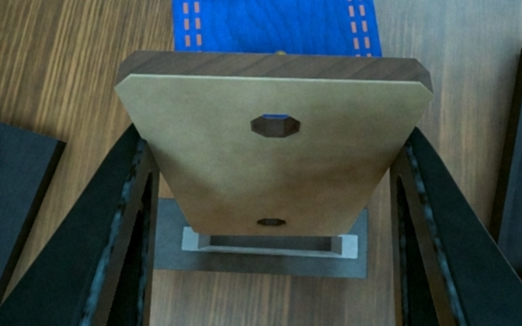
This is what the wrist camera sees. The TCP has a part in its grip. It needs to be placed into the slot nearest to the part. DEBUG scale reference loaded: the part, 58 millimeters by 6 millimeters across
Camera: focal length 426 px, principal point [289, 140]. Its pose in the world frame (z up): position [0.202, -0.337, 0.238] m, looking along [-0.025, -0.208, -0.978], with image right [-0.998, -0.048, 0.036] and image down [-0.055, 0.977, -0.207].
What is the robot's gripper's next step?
Swing the part's tail end 16 deg toward the bottom of the picture, pivoting on its leading end. Turn it 2 deg clockwise, as seen from its tail end. Move the part 5.8 mm toward the bottom of the picture. Then guide it straight in.
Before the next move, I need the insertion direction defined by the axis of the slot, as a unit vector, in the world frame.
[0.00, 0.00, -1.00]
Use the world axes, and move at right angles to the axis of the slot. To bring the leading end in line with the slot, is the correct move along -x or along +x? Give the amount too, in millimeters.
-x, 0.1 mm
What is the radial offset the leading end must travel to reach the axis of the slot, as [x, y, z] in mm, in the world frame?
[-0.1, 5.8, 0.0]
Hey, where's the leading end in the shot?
[271, 228]
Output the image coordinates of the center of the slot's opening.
[270, 242]
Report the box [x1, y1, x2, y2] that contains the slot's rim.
[197, 229, 342, 255]
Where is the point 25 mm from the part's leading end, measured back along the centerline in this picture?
[271, 207]
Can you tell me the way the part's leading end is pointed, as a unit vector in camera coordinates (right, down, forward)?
[-0.05, 0.46, 0.88]
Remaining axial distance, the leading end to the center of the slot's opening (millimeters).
Hard to tell when looking along the axis: probably 8 to 27 mm. A side view would settle it.
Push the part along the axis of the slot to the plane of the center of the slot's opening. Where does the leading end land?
[271, 228]
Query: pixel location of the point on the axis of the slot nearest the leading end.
[270, 243]
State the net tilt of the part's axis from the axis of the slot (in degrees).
16 deg
